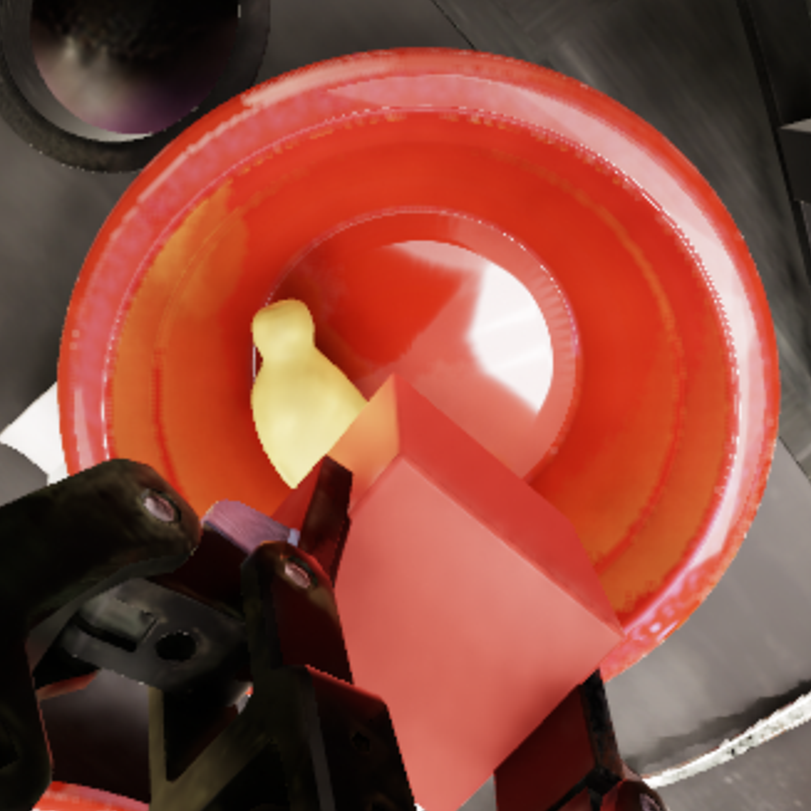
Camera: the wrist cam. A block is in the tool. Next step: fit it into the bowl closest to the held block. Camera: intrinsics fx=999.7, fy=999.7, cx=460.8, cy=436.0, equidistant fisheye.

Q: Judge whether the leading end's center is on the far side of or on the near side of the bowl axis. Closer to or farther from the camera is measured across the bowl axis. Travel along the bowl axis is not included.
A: Far side
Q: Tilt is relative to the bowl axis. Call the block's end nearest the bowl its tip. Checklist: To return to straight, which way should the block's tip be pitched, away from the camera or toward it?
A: The tip should be pitched 3° toward the camera.
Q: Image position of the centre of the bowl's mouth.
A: (420, 442)
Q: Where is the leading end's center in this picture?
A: (412, 535)
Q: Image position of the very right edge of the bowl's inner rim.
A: (728, 417)
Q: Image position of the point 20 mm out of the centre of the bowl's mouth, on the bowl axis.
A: (424, 477)
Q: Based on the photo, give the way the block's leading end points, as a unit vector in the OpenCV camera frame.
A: [-0.07, -0.32, 0.95]
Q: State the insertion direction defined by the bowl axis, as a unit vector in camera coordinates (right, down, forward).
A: [-0.07, -0.36, 0.93]
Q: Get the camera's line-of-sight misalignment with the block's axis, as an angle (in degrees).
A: 24
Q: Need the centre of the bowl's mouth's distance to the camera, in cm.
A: 23.2 cm
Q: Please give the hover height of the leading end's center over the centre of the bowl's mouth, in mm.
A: 37.0
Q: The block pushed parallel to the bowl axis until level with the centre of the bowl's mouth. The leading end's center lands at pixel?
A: (407, 463)
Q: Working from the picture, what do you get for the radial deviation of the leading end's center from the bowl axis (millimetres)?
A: 6.2
